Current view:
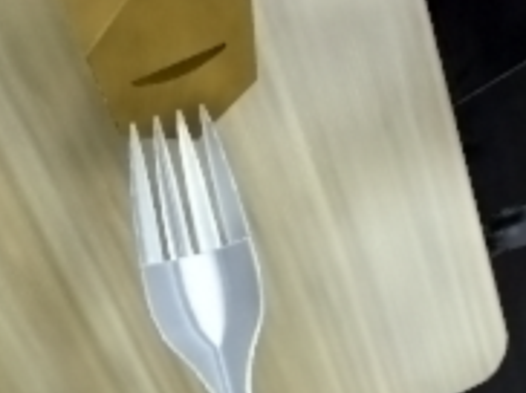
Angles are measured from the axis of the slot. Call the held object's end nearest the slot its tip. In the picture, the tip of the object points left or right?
right
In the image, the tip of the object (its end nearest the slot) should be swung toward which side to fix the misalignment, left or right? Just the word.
left
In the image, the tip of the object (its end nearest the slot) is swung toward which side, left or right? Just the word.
right
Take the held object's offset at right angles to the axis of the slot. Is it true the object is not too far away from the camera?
No
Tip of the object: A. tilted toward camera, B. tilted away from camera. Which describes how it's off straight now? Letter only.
A
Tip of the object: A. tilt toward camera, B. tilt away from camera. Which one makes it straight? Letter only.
B
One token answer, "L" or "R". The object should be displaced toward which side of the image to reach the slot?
R
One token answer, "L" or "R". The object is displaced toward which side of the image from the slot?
L
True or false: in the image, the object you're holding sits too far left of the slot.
True
